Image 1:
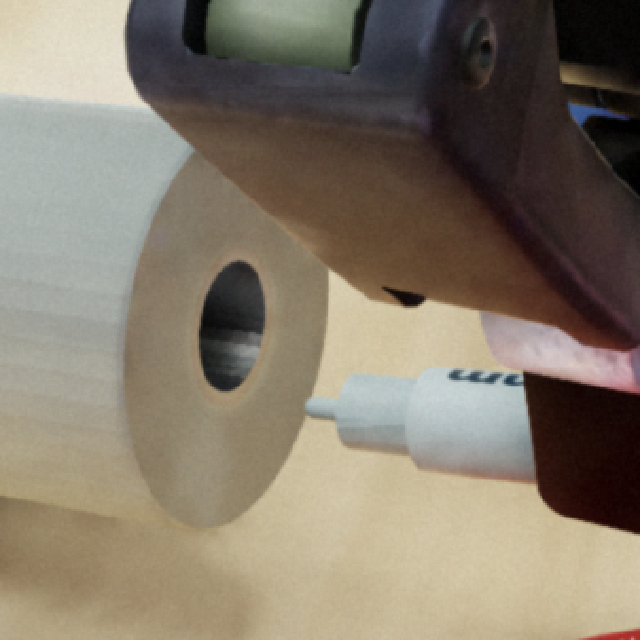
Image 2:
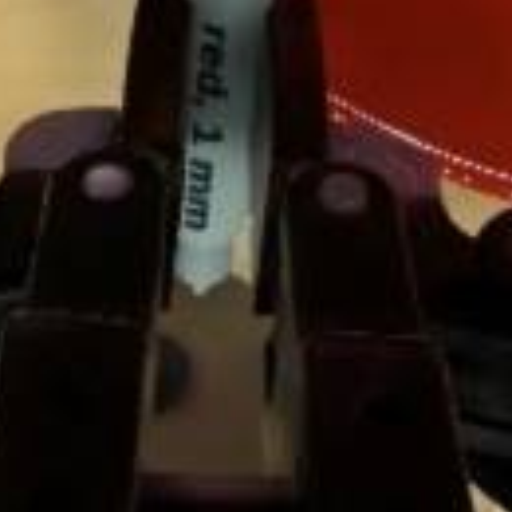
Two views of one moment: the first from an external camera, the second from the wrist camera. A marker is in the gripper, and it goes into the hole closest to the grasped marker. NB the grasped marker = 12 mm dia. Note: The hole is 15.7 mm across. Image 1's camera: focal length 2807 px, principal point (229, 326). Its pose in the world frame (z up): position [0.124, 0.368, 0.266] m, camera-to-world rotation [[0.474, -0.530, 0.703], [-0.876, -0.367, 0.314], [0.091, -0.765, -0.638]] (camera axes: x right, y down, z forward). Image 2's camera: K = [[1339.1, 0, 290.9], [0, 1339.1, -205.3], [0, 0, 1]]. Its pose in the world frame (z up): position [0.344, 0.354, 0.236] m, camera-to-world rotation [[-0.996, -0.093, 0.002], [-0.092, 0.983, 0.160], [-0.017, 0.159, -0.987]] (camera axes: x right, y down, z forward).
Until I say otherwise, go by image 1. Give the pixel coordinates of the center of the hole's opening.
(232, 326)
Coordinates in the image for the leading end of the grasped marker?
(305, 406)
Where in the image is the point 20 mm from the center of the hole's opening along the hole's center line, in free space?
(382, 348)
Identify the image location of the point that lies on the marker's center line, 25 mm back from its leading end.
(498, 426)
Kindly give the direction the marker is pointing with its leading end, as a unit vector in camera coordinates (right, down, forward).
[-0.84, -0.07, 0.54]
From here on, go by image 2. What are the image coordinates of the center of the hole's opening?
(139, 372)
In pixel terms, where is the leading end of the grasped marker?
(199, 291)
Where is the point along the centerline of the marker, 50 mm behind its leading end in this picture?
(224, 32)
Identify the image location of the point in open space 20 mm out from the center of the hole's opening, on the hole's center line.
(144, 274)
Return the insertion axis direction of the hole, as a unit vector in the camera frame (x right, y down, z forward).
[-0.08, 0.89, 0.44]
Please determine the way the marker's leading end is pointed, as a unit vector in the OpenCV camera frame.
[-0.10, 0.85, 0.51]
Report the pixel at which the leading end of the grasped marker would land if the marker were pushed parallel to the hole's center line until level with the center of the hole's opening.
(194, 354)
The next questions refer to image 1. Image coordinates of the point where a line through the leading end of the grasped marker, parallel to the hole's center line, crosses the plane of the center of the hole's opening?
(207, 390)
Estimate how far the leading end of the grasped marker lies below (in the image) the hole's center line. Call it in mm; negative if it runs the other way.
+8.0
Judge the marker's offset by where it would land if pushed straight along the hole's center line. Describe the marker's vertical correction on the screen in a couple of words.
Move it up
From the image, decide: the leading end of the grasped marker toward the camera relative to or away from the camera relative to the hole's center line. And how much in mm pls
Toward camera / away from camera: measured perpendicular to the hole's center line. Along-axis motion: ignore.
Toward, 3.7 mm
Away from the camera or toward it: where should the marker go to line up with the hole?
Away from it
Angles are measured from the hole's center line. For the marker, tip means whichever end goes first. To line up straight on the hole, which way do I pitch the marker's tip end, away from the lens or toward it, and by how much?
Toward the lens, 4°
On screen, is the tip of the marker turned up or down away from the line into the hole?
down
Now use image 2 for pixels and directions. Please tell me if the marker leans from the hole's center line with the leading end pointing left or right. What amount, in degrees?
Left, 1 degree
